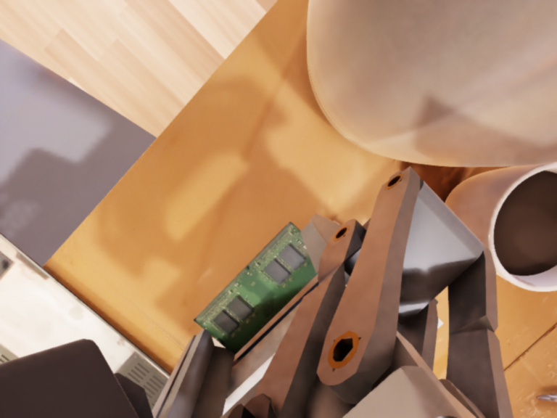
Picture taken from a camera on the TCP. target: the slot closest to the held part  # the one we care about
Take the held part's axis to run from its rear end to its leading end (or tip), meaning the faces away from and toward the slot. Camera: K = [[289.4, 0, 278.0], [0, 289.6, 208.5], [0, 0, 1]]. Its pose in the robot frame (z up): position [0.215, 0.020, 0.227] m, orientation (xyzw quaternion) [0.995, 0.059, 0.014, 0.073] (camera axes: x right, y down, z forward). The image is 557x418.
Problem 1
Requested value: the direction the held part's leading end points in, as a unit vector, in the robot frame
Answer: [0.80, -0.61, 0.00]
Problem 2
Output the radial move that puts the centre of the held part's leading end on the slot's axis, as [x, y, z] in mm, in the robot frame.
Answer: [0.6, 0.7, 2.2]
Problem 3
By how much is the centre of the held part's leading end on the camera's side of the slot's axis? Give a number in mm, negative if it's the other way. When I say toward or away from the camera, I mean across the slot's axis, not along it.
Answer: -2
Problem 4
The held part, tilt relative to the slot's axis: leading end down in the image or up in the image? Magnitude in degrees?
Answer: 0.7° up
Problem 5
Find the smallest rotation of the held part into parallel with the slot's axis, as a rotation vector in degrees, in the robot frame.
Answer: [0, 0, -1]
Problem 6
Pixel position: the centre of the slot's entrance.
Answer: [287, 313]
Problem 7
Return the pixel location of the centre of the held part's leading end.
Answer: [281, 308]
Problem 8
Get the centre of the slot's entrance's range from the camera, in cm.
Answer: 15.4 cm
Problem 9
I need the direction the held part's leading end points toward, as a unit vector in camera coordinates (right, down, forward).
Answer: [0.72, 0.69, 0.12]
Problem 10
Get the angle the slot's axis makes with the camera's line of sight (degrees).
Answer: 68.5
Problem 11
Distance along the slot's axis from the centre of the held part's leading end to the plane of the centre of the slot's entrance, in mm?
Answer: 3 mm
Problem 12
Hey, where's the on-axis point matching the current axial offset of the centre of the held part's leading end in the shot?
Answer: [283, 309]
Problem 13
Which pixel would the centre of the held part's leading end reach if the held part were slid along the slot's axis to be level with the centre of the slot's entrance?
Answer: [285, 312]
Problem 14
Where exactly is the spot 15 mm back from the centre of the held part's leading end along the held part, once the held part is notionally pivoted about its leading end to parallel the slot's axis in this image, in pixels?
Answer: [260, 289]
